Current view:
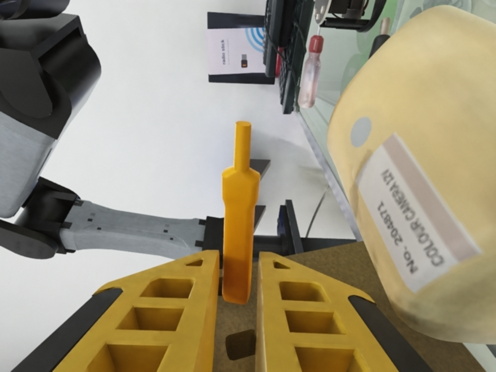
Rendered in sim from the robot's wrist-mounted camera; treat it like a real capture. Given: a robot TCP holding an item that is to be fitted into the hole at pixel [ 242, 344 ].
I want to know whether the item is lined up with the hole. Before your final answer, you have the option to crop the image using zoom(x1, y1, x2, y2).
zoom(160, 192, 340, 372)
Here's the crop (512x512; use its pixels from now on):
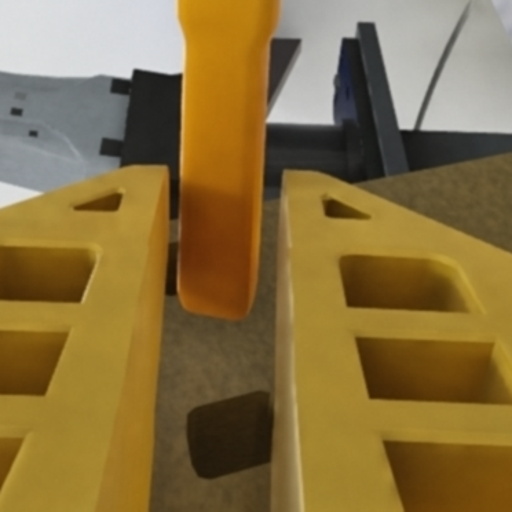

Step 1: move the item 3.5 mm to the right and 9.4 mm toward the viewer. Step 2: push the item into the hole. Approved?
No. Turn the item 25° anticlockwise, as seen from its tail end. Then make that move, and push it straight in.

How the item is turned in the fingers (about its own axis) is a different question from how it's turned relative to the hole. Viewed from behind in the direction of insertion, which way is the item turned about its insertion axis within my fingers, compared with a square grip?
Clockwise

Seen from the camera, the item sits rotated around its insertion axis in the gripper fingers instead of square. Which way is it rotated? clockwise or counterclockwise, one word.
clockwise

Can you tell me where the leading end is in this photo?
(217, 298)

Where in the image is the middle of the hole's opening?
(235, 433)

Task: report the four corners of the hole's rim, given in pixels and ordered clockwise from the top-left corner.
(180, 410), (272, 386), (293, 456), (195, 484)

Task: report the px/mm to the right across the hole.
7.5

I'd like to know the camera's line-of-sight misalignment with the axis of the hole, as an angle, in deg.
23°

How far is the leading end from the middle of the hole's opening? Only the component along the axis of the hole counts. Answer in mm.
16.5 mm

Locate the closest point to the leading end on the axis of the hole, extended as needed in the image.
(240, 372)

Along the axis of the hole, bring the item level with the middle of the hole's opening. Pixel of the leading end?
(214, 362)
